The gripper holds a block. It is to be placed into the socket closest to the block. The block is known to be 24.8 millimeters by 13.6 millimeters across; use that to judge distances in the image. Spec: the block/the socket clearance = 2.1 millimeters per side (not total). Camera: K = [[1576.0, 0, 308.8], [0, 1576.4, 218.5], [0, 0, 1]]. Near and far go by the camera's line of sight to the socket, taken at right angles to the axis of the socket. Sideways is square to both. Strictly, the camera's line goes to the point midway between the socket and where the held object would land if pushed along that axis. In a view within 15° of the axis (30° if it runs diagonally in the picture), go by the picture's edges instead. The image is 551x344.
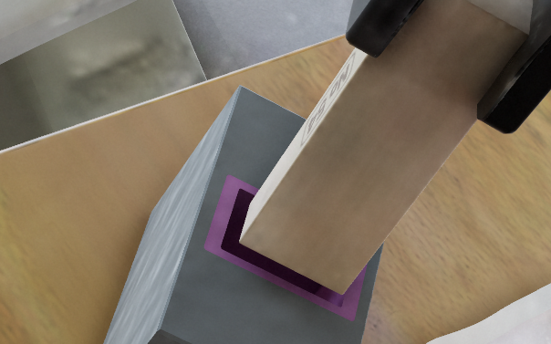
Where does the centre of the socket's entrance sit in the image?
(290, 247)

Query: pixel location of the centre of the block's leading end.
(295, 249)

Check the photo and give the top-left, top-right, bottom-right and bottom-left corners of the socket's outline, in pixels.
(239, 187), (356, 246), (341, 308), (220, 248)

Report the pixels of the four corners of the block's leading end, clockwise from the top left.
(249, 203), (350, 255), (342, 296), (237, 243)

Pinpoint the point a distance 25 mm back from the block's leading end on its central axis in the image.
(352, 170)

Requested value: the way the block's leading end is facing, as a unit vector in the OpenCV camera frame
[-0.47, 0.65, 0.60]

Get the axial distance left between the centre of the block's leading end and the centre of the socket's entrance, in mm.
2.5 mm

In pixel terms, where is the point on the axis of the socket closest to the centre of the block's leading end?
(295, 241)

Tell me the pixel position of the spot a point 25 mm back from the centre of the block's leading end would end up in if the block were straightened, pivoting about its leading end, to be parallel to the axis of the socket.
(350, 183)

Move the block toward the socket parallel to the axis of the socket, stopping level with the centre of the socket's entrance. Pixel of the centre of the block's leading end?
(290, 255)

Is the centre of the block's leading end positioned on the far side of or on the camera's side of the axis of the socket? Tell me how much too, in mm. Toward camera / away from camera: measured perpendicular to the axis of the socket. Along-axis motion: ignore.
camera's side, 1.8 mm

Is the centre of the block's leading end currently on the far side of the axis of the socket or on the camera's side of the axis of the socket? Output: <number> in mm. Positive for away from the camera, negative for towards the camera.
-1.8

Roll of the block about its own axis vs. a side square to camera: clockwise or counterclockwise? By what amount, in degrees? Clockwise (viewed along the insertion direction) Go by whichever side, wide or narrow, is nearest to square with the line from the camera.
counterclockwise, 14°

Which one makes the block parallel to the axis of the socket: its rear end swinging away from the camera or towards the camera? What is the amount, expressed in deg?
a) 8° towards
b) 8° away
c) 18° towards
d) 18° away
a

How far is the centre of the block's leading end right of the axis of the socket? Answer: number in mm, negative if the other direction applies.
1.2

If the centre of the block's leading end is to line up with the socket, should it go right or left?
left
